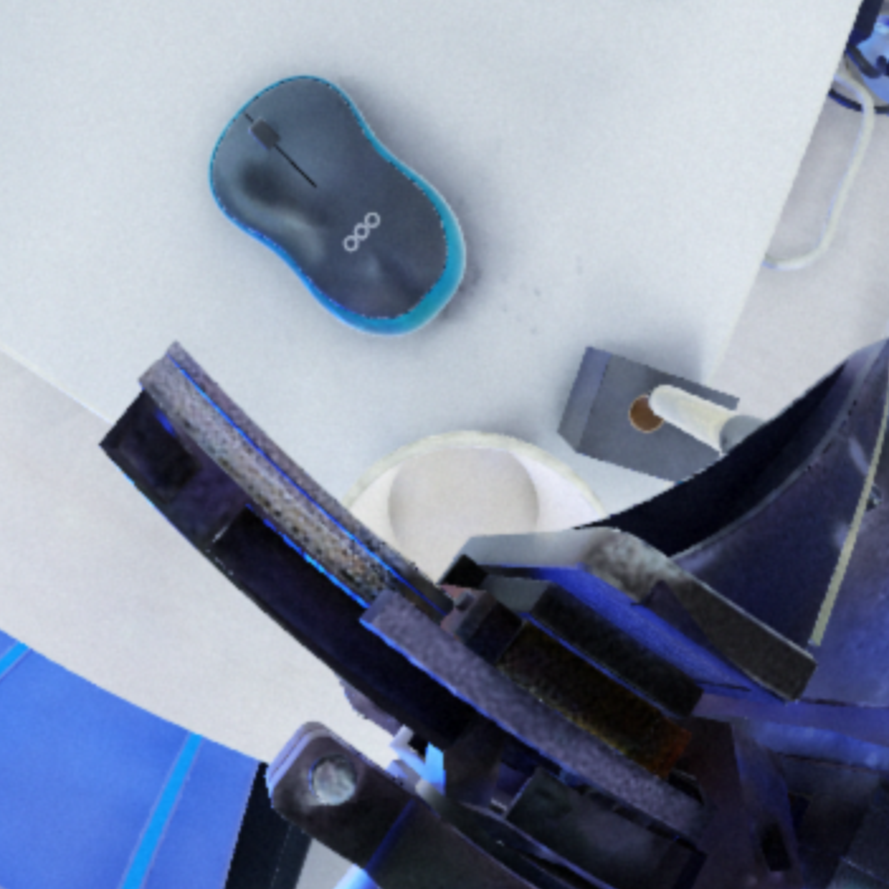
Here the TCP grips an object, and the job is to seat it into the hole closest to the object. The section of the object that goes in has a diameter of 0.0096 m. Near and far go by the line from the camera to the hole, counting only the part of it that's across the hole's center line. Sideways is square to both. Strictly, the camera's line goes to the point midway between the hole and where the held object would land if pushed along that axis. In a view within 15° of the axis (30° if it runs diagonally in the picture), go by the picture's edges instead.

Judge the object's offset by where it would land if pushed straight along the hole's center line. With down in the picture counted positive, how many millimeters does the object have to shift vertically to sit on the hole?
6 mm

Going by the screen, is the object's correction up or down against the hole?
The correction is down on the screen.

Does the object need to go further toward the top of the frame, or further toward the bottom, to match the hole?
Further toward the bottom

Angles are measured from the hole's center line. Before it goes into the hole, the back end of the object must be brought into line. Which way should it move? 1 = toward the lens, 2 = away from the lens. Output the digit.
2
